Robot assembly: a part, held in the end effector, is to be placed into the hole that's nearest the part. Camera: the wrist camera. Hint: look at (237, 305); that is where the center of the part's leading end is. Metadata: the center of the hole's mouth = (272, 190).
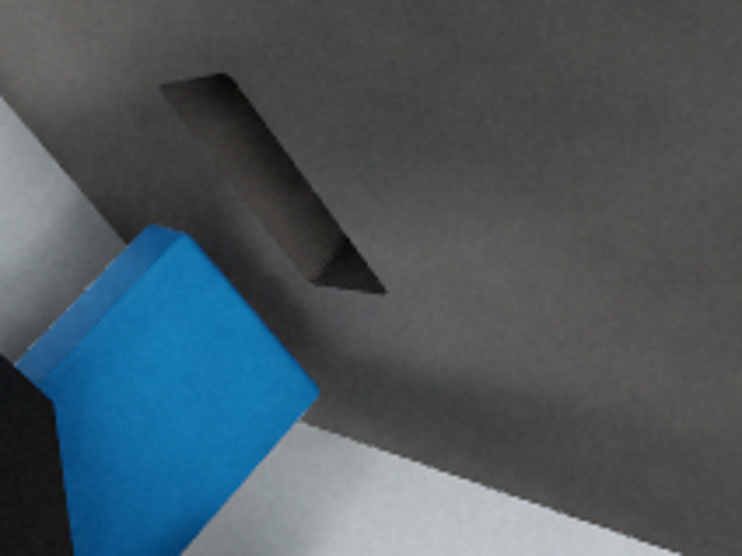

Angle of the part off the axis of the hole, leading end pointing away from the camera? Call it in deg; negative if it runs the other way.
-7
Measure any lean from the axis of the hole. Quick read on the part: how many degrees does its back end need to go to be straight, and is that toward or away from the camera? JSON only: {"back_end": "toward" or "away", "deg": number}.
{"back_end": "toward", "deg": 7}
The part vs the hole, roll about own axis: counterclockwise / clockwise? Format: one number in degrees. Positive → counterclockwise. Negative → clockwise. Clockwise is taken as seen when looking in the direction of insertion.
2
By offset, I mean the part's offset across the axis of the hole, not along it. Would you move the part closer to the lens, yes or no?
Yes
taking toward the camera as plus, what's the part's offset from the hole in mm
-14.7 mm
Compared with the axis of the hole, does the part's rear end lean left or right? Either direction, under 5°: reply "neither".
neither
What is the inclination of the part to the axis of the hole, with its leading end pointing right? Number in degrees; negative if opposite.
4
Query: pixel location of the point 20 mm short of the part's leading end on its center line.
(83, 475)
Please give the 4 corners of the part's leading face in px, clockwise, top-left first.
(149, 220), (188, 229), (326, 392), (278, 370)
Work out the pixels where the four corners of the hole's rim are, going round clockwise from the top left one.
(155, 84), (228, 72), (391, 296), (307, 283)
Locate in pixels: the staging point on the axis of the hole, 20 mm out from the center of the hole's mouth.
(106, 393)
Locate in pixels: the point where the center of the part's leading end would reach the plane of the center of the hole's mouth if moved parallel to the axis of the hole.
(260, 277)
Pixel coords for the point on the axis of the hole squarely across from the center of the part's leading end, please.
(245, 223)
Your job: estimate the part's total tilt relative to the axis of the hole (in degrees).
8°
